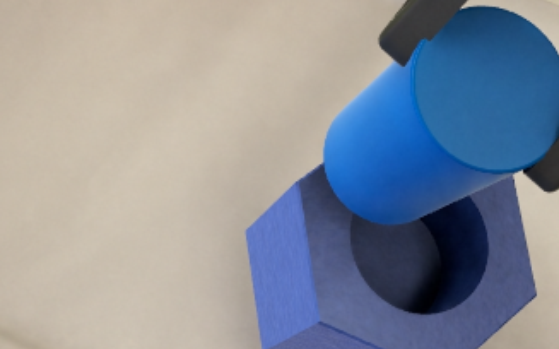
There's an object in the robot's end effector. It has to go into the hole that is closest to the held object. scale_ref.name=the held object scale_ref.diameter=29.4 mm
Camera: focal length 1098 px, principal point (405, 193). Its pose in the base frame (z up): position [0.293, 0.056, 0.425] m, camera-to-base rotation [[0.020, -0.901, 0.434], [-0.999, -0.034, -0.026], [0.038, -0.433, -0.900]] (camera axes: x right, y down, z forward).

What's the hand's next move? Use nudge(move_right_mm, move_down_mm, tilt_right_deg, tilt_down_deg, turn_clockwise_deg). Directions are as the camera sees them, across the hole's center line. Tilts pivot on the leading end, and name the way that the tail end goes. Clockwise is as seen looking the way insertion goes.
nudge(12.5, 14.5, 3, -5, 0)

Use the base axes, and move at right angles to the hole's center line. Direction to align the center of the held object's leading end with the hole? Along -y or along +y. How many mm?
-y, 12.1 mm

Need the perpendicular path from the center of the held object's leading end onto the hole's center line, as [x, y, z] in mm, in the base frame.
[-13.4, -12.1, -6.5]

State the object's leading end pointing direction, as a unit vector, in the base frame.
[0.24, 0.29, -0.93]

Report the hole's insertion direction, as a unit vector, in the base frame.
[0.14, 0.34, -0.93]

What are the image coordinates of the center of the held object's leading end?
(387, 158)

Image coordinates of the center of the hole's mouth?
(420, 240)

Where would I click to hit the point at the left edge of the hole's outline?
(350, 233)

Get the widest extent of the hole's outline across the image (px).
150 px

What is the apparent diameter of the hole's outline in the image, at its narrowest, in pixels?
133 px

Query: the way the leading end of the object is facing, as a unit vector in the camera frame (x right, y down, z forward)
[-0.32, 0.17, 0.93]

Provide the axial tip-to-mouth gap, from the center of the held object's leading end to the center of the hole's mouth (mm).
11.3 mm

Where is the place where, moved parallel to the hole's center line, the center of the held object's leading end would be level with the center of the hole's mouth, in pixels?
(370, 173)

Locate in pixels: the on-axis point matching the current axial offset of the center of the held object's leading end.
(440, 228)

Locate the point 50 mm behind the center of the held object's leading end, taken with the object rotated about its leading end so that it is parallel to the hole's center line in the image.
(487, 77)
